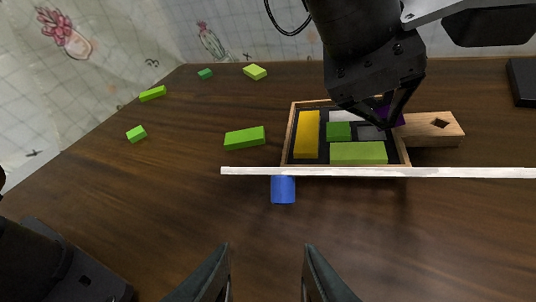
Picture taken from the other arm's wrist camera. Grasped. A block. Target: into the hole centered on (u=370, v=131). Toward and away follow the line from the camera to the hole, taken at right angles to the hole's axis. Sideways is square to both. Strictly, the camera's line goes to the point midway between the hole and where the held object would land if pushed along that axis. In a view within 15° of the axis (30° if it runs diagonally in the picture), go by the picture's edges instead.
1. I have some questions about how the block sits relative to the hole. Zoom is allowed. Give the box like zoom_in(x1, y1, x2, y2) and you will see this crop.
zoom_in(340, 70, 450, 180)
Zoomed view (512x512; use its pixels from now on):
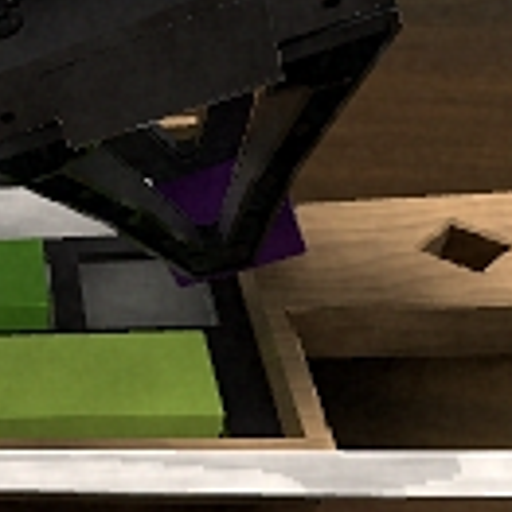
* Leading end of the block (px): (231, 230)
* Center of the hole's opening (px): (144, 287)
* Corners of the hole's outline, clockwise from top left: (76, 253), (199, 247), (220, 324), (87, 328)
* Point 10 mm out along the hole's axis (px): (148, 256)
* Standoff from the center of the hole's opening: 16 mm
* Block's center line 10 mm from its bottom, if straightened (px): (238, 197)
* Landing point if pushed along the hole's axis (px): (220, 280)
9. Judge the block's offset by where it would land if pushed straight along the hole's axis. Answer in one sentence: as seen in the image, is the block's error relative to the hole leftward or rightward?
Its error is rightward.
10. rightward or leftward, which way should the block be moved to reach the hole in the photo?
leftward
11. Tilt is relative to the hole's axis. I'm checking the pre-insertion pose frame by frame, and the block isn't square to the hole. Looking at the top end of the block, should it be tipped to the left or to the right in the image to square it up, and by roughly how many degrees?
To the right, about 21°
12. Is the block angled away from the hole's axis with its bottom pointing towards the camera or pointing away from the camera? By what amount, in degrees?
Away, 14 degrees
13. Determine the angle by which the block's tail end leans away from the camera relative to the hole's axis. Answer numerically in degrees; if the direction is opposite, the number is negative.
-14
